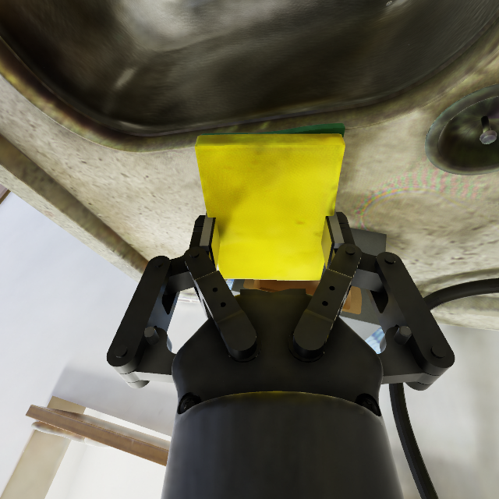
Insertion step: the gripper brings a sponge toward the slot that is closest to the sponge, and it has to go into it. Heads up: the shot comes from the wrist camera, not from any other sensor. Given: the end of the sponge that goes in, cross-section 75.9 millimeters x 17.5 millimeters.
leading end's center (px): [269, 272]
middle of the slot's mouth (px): [301, 288]
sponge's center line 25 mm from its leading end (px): [269, 250]
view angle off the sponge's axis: 39°
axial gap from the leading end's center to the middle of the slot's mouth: 16.7 mm
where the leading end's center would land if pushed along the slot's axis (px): [269, 281]
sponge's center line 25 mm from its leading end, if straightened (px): [269, 257]

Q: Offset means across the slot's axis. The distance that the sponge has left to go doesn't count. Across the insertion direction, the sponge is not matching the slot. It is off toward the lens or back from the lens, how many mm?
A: Back from the lens, 2.9 mm.

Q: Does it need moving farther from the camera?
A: No.

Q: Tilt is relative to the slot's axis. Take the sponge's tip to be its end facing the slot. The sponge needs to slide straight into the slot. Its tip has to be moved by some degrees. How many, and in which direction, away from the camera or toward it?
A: 13 degrees, away from the camera.

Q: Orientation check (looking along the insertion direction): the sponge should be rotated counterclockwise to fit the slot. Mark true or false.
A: False
